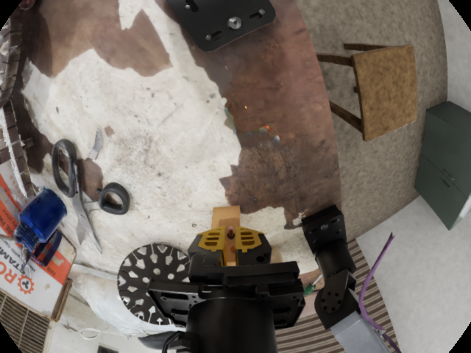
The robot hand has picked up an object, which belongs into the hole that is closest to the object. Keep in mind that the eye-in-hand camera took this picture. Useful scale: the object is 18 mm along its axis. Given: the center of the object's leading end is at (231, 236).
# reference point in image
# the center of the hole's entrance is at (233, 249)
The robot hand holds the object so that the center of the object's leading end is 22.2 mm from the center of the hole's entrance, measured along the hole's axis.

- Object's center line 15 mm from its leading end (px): (230, 230)
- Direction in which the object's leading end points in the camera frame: [0.02, 0.69, 0.72]
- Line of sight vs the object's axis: 26°
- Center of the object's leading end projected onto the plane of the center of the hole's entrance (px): (233, 247)
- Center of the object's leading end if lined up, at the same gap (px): (231, 238)
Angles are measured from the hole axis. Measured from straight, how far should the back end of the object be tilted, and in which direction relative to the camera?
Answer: 11°, away from the camera
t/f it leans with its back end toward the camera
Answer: true
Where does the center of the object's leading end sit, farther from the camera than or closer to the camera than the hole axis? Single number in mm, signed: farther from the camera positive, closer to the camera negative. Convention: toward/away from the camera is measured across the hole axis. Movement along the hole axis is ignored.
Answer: 2.7
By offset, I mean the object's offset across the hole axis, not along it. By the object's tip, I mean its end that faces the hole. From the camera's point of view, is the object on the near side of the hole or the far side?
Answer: The far side.
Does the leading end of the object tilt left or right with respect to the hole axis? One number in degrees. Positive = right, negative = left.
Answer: -2
